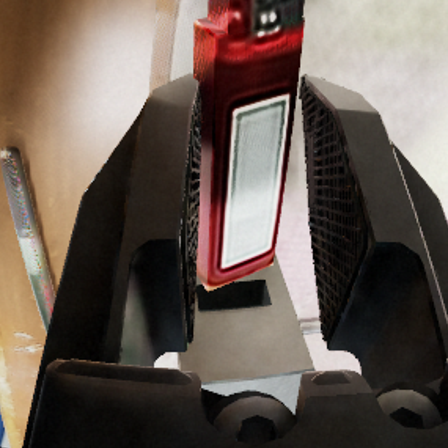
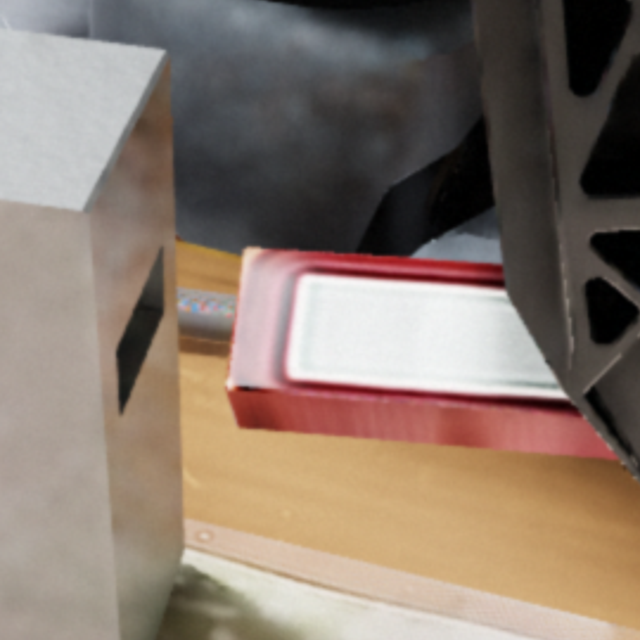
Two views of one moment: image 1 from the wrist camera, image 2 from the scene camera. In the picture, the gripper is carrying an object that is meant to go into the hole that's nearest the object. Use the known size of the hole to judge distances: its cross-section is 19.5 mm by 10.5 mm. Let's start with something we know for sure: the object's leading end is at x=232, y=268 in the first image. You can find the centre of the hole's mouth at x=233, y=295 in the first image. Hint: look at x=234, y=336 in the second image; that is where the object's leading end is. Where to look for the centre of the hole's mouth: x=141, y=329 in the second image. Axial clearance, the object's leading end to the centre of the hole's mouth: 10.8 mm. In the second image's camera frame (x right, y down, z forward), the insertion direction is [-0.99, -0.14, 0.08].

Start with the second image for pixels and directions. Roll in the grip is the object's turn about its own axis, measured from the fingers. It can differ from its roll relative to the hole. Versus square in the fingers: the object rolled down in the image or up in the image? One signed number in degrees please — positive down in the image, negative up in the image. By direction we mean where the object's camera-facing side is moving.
27
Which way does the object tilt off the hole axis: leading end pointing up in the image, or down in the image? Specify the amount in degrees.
down, 5 deg
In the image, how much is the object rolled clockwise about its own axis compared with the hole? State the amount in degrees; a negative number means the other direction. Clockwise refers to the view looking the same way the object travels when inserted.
-19
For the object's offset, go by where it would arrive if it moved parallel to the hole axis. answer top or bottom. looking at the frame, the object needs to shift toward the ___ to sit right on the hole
bottom
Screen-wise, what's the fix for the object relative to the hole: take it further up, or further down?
Take it further down on the screen.
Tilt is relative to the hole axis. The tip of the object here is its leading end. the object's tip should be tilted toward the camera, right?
yes
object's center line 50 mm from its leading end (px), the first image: x=242, y=97
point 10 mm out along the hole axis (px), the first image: x=234, y=268
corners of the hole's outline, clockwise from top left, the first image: x=195, y=285, x=265, y=279, x=272, y=305, x=198, y=312
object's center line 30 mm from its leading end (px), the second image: x=493, y=353
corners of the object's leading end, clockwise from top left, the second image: x=241, y=245, x=254, y=290, x=226, y=428, x=211, y=387
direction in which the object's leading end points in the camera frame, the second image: [-0.99, -0.06, 0.14]
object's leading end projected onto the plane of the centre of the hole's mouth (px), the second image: x=143, y=323
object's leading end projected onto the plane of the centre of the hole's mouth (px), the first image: x=231, y=296
